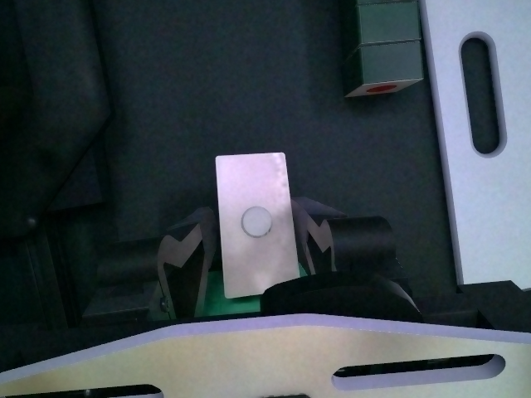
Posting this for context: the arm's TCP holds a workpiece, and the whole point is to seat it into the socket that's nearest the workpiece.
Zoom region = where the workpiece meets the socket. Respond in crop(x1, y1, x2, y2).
crop(130, 100, 390, 360)
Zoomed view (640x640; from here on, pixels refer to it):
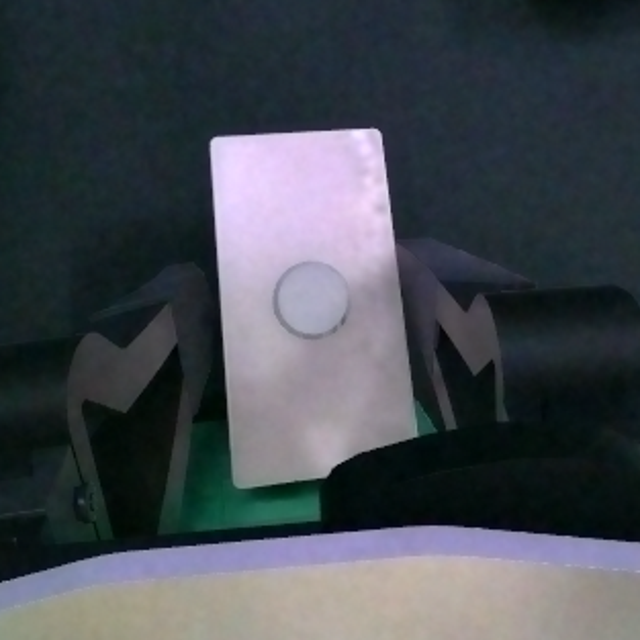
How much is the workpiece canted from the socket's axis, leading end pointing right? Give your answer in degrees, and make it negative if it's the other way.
-1
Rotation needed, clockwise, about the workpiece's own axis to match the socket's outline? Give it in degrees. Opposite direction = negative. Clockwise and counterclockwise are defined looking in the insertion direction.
4
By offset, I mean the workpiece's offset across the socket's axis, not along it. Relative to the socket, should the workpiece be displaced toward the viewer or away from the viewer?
Toward the viewer
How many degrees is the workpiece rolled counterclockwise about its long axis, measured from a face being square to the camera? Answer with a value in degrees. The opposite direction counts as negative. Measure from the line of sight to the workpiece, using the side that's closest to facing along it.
5
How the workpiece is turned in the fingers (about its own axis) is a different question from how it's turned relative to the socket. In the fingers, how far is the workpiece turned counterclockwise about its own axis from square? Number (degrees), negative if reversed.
7
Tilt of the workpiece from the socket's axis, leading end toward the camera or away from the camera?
Toward
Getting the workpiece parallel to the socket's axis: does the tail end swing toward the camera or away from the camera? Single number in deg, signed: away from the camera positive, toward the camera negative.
-12
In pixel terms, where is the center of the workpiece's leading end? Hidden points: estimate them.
(321, 474)
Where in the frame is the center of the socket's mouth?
(320, 489)
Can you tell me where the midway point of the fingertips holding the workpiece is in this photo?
(307, 276)
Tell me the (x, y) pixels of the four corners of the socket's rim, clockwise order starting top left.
(221, 480), (412, 459), (432, 500), (212, 525)
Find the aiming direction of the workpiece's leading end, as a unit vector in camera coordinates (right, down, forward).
[0.08, 0.99, -0.13]
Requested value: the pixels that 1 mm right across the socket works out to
4.8
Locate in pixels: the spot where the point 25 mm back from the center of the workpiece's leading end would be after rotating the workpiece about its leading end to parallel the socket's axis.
(310, 357)
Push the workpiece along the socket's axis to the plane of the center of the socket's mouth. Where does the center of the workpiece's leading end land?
(322, 484)
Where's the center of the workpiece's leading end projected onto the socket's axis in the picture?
(319, 479)
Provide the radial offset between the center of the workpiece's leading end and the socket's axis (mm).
2.9 mm
